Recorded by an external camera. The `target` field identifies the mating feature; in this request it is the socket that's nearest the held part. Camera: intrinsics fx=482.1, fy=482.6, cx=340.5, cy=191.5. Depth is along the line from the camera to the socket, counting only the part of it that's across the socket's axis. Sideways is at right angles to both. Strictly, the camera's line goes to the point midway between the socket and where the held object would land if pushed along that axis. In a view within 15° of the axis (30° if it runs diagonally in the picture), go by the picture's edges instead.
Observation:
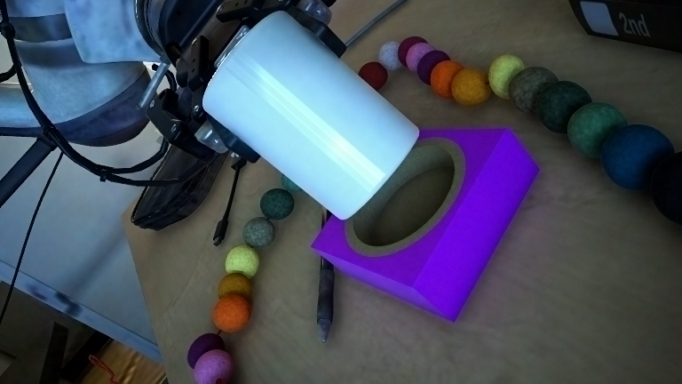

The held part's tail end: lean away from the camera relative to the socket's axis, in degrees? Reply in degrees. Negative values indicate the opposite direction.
24
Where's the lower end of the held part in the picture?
(381, 176)
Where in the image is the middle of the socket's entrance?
(400, 193)
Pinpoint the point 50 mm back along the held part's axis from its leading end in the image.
(309, 114)
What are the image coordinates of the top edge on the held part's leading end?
(420, 130)
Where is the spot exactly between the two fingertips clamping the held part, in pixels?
(293, 103)
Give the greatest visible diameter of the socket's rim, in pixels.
125 px
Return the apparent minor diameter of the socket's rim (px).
69 px
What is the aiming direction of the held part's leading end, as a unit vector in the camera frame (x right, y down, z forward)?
[0.76, 0.64, 0.08]
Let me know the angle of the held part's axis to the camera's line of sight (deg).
83 deg
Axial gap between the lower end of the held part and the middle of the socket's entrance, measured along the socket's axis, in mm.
16.2 mm
